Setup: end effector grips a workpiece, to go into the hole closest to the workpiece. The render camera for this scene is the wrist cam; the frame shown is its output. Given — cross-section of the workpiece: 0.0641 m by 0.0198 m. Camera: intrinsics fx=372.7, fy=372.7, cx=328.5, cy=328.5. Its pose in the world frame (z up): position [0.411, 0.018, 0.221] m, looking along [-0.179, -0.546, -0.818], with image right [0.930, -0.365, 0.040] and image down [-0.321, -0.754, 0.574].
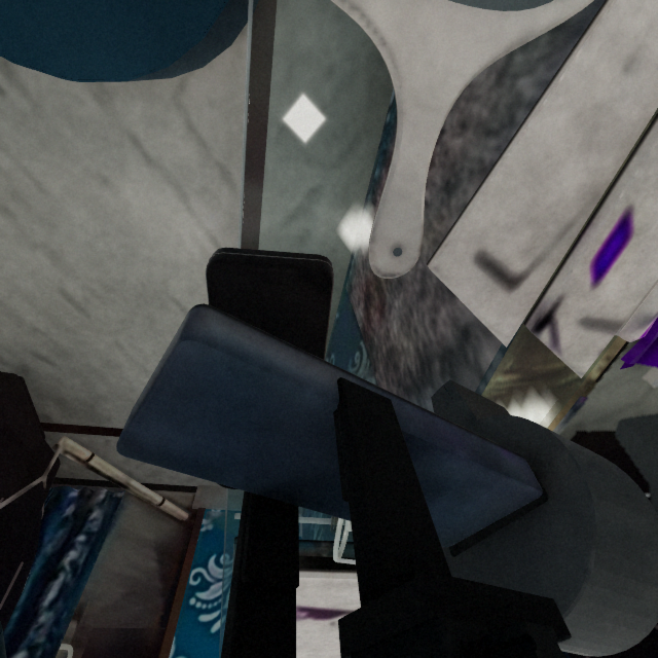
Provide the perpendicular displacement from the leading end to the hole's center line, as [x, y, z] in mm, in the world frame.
[-2.1, -1.5, 0.5]
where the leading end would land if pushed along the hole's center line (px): [492, 507]

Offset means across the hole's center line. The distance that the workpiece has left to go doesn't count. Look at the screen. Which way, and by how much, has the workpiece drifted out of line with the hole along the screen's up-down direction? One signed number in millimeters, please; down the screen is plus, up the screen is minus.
-2 mm

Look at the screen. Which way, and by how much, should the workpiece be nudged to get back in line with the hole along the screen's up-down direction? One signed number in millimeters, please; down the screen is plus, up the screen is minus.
+2 mm

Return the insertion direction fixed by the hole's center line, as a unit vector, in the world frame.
[0.59, -0.81, 0.00]

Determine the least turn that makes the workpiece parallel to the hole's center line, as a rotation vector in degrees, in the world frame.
[-2, -1, 3]

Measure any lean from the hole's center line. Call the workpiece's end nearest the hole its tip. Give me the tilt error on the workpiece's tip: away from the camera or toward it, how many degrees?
Away from the camera, 4°

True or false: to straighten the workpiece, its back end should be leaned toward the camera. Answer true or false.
false
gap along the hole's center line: 5 mm
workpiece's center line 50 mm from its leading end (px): [415, 478]
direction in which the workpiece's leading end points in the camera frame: [0.81, 0.43, 0.39]

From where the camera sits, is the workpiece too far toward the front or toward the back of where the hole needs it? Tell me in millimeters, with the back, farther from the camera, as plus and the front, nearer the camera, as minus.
-2 mm
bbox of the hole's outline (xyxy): [440, 459, 550, 558]
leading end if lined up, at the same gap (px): [482, 508]
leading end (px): [485, 505]
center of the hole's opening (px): [489, 510]
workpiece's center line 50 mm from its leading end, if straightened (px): [411, 477]
